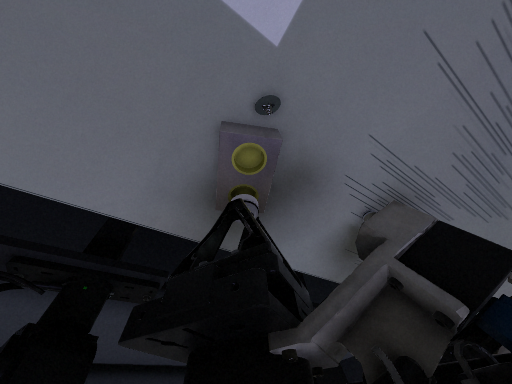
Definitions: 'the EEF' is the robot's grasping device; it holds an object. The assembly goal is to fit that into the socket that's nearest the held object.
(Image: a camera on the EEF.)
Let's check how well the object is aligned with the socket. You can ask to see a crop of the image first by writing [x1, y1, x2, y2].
[200, 140, 300, 240]
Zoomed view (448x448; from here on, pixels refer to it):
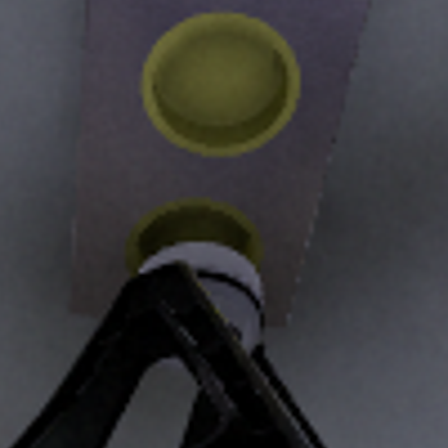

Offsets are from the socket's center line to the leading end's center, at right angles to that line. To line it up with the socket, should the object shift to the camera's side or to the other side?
the other side

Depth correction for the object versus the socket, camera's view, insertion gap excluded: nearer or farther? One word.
farther

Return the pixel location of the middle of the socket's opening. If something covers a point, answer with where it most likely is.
[194, 255]

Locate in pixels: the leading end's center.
[197, 290]

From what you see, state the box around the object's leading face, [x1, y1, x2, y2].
[134, 240, 260, 335]

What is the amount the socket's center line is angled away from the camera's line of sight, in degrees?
38 deg

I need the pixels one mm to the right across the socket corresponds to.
4.2

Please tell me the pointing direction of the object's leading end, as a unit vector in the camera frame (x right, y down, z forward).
[-0.06, -0.61, 0.79]

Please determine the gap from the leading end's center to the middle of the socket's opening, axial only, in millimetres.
20.1 mm

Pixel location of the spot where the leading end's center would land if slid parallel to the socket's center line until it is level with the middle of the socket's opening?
[194, 233]
